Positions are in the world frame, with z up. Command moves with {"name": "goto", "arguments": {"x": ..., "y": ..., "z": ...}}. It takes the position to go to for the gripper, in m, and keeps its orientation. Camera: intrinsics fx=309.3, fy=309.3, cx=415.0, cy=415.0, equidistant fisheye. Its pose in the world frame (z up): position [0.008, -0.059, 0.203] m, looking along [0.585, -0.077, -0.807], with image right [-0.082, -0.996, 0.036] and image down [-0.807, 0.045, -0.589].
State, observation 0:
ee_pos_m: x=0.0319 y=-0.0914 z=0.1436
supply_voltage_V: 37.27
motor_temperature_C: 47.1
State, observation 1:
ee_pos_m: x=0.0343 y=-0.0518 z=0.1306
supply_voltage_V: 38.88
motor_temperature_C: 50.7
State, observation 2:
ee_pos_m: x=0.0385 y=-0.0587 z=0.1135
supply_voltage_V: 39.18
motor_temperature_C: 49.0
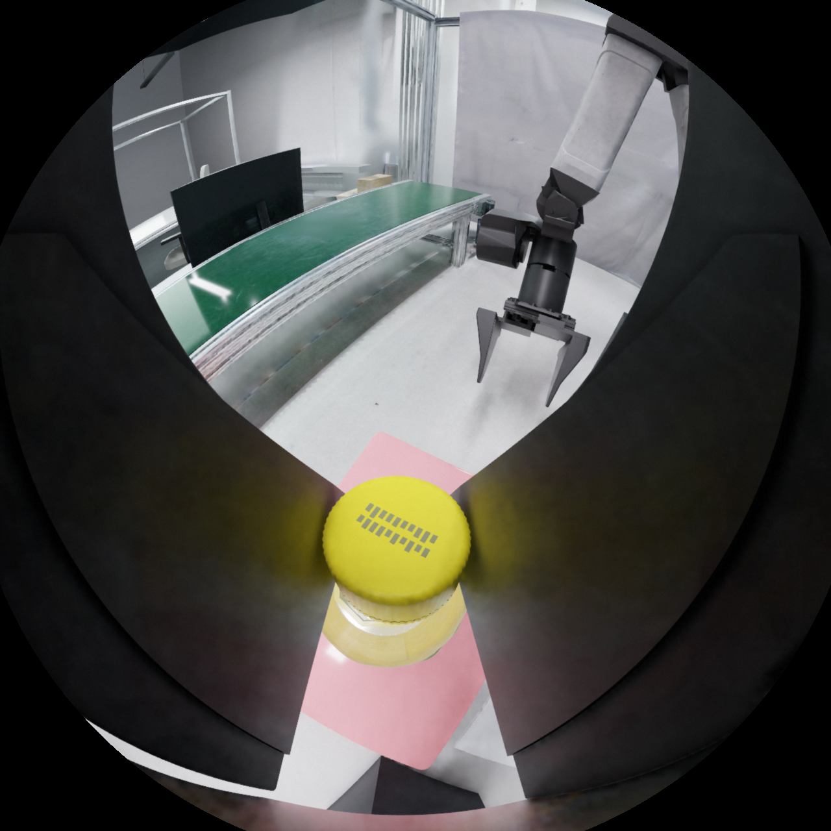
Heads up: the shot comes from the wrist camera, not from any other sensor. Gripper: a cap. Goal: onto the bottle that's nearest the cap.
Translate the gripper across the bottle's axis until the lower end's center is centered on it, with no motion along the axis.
{"name": "goto", "arguments": {"x": 0.0348, "y": -0.0536, "z": 0.1135}}

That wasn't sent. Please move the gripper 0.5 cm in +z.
{"name": "goto", "arguments": {"x": 0.0385, "y": -0.0587, "z": 0.1185}}

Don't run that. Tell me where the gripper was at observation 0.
x=0.0319 y=-0.0914 z=0.1436
